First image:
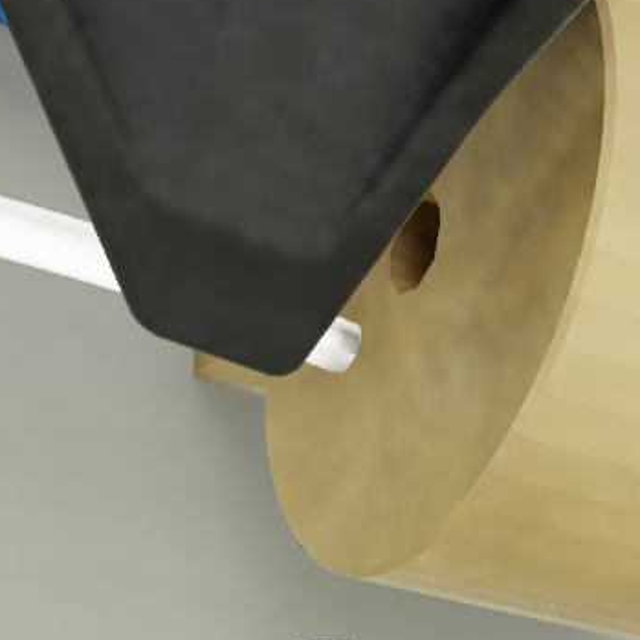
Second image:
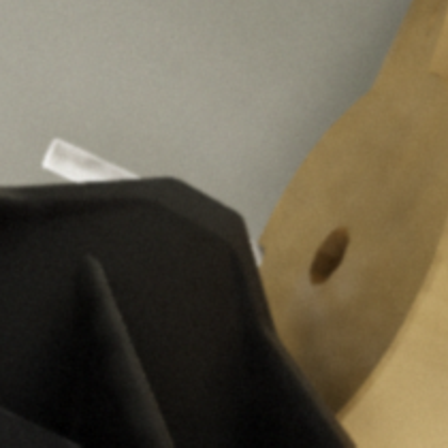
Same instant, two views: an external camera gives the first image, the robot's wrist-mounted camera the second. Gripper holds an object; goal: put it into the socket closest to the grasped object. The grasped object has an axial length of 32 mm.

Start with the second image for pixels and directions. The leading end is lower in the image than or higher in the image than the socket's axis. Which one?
lower
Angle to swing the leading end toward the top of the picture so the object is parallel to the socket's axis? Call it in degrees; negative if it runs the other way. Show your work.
Leading end at (256, 259)
30 mm back along its center line: (60, 156)
If it were straight, that would be at (57, 158)
The difference has a component of 3.1 px toward the top of the picture
At about 7.9 px/mm, that's 3.1 / 7.9 = 0.4 mm
Its back end leans asin(0.4 / 30) = 1° that way, so its leading end points toward the bottom of the picture
=> +1
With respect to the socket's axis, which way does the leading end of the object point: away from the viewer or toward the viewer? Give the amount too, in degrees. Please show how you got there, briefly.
If it were straight, the object would be seen about 70° from end-on
It's seen about 67° from end-on
Its back end leans 70 - 67 = 3° toward the viewer, so its leading end points away from the viewer
=> away, 3°
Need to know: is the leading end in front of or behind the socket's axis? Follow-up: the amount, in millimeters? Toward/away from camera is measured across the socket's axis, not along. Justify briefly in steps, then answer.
The second image: leading end at (256, 259), socket at (329, 255)
The first image: leading end at (350, 349), socket at (414, 241)
Let g be the gap along the axis, d the offset away from the second image's camera, and s the offset downward in the second image
s ≈ 4.7 mm
In the second image it looks 8.2 mm out along the axis: 0.92 g + 0.39 d - 0.01 s = 8.2
In the first image it looks 9.1 mm across the axis (down is positive): 1.0 d - 0.1 s = 9.1
Solving: g = 4.9 mm, d = 9.6 mm
=> behind, 9.6 mm
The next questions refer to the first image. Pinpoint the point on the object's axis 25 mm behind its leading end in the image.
(27, 239)
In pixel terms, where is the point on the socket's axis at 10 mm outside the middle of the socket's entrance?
(298, 203)
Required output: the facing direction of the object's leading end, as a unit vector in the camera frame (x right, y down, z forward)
[0.82, 0.28, 0.51]
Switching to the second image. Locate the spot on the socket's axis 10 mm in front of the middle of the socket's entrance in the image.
(261, 221)
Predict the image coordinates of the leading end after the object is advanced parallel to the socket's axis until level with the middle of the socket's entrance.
(287, 275)
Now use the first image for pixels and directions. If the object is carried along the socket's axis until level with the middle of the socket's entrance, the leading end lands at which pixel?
(407, 366)
